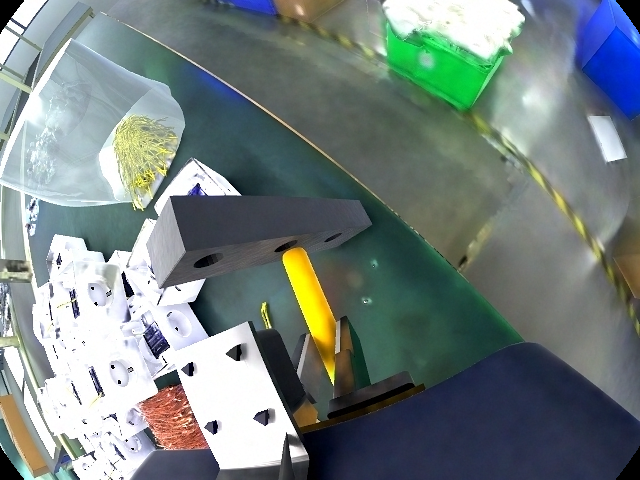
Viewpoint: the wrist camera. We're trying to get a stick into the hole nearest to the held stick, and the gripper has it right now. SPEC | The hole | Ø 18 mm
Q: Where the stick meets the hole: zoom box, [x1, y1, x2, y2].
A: [240, 230, 370, 360]
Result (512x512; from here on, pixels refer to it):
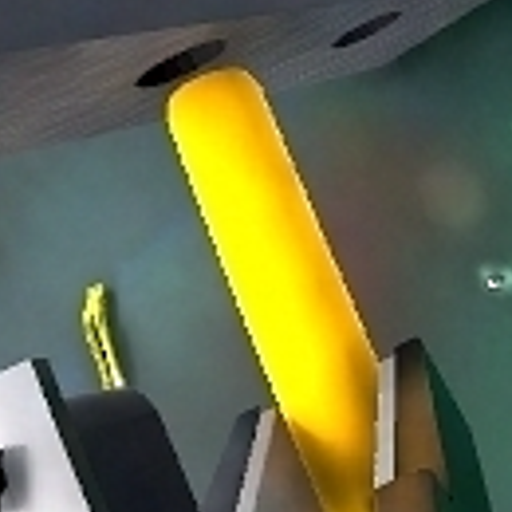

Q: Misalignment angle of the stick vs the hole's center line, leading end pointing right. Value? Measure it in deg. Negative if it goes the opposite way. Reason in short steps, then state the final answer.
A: Leading end at (209, 91)
50 mm back along its center line: (318, 357)
If it were straight, that would be at (335, 350)
The difference has a component of 18.9 px left
At about 6.04 px/mm, that's 18.9 / 6.04 = 3.1 mm
Its tail end leans asin(3.1 / 50) = 4° that way, so its leading end points right
Answer: 4

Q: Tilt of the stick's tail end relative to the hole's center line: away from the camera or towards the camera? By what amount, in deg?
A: towards, 11 deg

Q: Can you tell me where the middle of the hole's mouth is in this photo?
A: (182, 64)

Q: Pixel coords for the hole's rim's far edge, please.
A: (187, 74)

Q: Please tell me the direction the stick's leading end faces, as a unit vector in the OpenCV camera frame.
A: [-0.38, -0.84, 0.39]

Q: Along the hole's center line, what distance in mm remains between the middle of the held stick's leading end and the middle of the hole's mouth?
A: 6.4 mm

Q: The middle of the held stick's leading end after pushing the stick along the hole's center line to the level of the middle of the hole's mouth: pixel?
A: (194, 59)

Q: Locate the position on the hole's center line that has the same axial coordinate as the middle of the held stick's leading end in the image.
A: (197, 96)
